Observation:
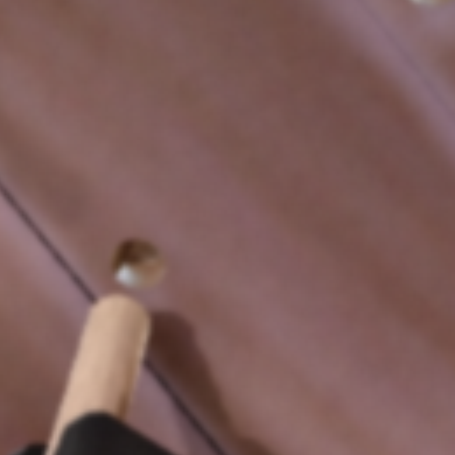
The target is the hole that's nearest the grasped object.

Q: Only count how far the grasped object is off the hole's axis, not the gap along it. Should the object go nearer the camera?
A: Yes
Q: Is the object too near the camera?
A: No
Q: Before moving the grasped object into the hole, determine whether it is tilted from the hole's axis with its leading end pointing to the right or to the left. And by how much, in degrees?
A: 6.0 deg left
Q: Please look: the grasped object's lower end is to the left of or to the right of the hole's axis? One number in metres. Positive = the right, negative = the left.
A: 0.0005
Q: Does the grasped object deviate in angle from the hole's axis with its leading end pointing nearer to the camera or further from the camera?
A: Nearer
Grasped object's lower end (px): (120, 315)
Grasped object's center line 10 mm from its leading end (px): (101, 386)
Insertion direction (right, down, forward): [0.31, -0.35, 0.88]
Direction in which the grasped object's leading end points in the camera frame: [0.25, -0.49, 0.83]
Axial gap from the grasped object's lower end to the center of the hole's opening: 0.0083 m
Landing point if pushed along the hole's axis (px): (139, 273)
